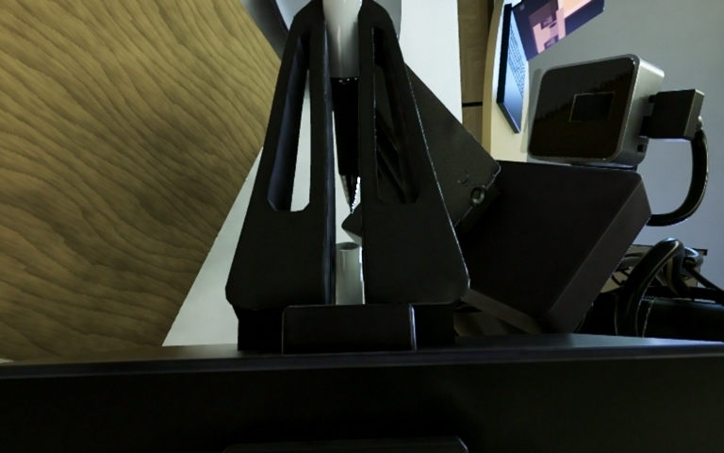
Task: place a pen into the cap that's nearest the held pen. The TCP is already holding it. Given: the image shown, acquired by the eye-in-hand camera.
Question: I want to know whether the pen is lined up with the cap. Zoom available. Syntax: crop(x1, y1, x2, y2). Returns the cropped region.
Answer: crop(240, 70, 460, 290)
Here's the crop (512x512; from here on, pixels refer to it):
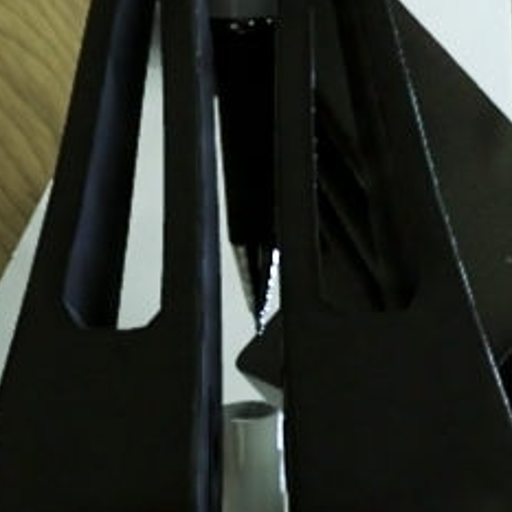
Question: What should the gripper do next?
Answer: Tilt the pen's rear end 9.0 degrees away from the camera, pivoting on its leading end. Shift the pen 2 mm left and 8 mm away from the camera. Then slide it straight in.
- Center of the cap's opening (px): [248, 410]
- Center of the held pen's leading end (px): [258, 338]
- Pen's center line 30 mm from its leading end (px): [248, 87]
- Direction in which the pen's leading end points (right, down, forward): [0.03, 0.91, 0.42]
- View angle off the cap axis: 71.7 degrees
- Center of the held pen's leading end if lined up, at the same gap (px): [244, 323]
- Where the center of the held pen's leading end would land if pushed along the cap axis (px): [263, 430]
